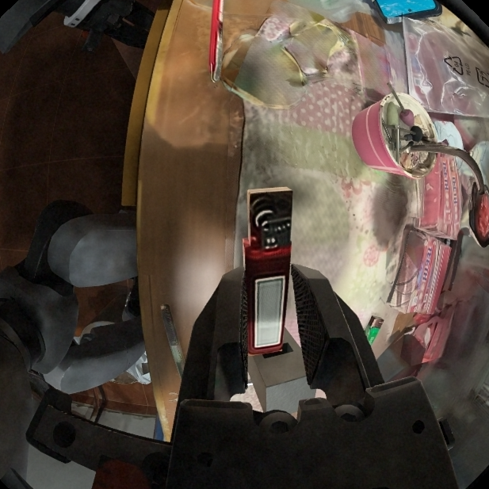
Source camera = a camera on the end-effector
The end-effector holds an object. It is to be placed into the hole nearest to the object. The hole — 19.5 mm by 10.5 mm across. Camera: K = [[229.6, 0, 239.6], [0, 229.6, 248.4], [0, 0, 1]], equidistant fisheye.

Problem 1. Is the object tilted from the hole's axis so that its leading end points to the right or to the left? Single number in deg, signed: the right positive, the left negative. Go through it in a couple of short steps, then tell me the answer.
Leading end at (264, 348)
50 mm back along its center line: (264, 274)
If it were straight, that would be at (260, 264)
The difference has a component of 4.8 px to the right
At about 2.18 px/mm, that's 4.8 / 2.18 = 2.2 mm
Its back end leans asin(2.2 / 50) = 3° that way, so its leading end points to the left
Final answer: -3
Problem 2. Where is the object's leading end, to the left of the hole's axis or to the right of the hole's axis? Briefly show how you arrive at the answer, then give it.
Leading end at (264, 348), hole at (276, 350)
Gap along the axis ≈ 10.9 mm
Pushed straight in, it lands at (264, 362)
Its miss has a component of 12.1 px to the left
Scale that way ≈ 1.64 px/mm
Offset = 12.1 / 1.64 = 7.4 mm
Final answer: Left
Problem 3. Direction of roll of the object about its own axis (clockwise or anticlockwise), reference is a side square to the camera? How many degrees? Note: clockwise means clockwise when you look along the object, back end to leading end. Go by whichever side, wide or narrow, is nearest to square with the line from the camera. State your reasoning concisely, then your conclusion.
Across its leading end, its midline runs from (247, 350) to (280, 345)
Square to the camera, that would run from (247, 348) to (280, 348)
So it's rolled about 10° anticlockwise
Final answer: Anticlockwise, 10 degrees
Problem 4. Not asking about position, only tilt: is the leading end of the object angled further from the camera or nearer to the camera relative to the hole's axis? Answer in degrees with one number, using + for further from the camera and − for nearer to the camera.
12
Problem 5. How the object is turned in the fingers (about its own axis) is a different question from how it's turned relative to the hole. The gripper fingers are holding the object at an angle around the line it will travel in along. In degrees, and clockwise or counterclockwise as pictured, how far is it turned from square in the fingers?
7 degrees, counterclockwise
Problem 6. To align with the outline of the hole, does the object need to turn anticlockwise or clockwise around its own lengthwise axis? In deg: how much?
Anticlockwise, 8 degrees
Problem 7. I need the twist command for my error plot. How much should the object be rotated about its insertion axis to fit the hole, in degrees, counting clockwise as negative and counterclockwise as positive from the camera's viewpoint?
8°
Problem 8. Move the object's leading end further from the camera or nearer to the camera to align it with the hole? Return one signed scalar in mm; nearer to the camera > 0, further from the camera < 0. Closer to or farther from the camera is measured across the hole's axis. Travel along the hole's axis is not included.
-11.1
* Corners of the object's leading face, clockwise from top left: (246, 343), (278, 339), (282, 352), (248, 356)
